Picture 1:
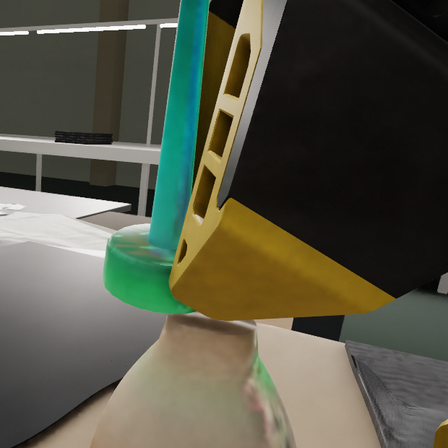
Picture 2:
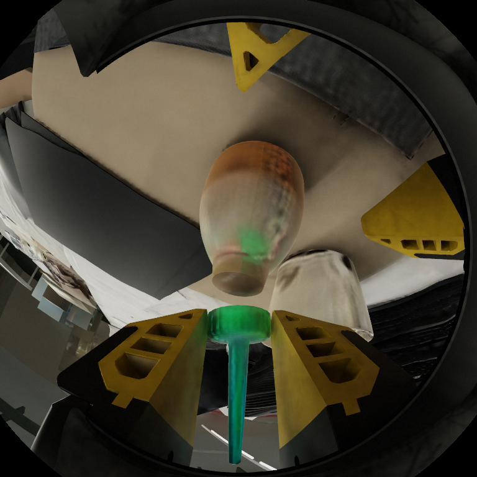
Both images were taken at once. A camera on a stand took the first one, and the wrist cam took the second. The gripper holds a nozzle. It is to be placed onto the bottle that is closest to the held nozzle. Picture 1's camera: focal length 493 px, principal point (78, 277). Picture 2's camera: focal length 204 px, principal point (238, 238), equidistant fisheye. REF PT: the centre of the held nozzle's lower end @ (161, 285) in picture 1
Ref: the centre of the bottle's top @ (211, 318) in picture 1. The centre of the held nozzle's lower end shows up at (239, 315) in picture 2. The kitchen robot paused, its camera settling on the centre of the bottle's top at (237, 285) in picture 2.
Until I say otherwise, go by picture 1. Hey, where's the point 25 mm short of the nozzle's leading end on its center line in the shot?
(174, 196)
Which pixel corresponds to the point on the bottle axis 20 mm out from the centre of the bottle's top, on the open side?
(221, 248)
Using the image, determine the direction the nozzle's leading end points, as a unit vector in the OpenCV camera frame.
[-0.06, 0.89, 0.45]
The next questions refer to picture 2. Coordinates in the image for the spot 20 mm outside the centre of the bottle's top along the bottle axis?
(229, 326)
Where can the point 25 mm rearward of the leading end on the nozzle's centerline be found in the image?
(239, 364)
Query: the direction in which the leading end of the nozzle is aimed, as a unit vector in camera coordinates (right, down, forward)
[0.00, -0.76, 0.65]
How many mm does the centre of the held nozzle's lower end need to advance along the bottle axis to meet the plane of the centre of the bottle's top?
9 mm
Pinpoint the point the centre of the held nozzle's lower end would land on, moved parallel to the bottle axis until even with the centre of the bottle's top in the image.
(241, 299)
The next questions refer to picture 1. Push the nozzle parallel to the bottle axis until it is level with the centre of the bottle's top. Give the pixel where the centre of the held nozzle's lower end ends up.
(157, 318)
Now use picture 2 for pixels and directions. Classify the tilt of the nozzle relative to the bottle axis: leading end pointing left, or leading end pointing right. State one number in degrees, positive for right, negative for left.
-10
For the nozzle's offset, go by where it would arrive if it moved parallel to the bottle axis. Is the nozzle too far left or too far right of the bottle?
right
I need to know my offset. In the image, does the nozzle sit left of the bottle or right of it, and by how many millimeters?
Right of it, 3 mm
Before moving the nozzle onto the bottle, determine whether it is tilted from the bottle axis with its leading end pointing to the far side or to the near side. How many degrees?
1° to the far side
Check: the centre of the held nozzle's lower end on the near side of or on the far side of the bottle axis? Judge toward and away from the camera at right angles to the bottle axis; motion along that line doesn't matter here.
Far side
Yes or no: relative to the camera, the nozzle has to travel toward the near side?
Yes
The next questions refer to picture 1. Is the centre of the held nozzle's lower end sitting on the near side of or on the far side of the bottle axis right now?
Near side
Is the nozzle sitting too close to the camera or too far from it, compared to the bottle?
Too close
